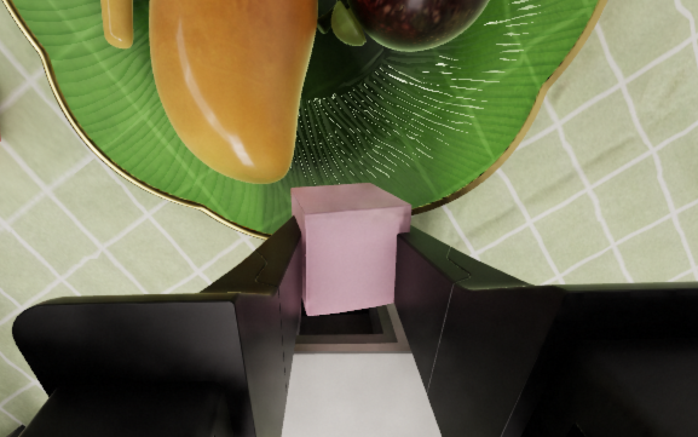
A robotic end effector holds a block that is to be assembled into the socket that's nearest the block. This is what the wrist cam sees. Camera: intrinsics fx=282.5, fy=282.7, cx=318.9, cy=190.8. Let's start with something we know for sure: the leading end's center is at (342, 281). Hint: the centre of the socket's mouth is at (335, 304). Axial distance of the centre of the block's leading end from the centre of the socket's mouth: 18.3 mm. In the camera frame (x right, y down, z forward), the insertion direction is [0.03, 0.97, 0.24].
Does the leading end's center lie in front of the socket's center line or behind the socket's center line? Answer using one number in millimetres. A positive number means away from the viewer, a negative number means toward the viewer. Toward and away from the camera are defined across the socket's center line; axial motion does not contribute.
-11.7
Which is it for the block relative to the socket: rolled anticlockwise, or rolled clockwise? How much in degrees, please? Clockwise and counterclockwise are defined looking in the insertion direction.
anticlockwise, 13°
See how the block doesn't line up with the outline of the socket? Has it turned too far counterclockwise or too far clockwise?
counterclockwise
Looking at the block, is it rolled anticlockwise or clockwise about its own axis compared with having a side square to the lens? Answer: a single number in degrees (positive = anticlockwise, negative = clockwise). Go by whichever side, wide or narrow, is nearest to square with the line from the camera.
16
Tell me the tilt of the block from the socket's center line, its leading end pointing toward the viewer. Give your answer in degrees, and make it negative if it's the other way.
0
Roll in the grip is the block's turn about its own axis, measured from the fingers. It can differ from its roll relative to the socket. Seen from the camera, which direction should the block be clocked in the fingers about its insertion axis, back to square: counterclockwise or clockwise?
clockwise
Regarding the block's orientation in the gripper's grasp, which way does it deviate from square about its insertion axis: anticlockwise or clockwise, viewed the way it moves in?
Anticlockwise
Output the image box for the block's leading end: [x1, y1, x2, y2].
[294, 256, 405, 318]
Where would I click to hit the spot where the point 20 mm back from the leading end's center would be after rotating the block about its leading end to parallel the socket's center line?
(342, 232)
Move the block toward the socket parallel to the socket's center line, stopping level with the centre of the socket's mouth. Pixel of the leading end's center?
(343, 323)
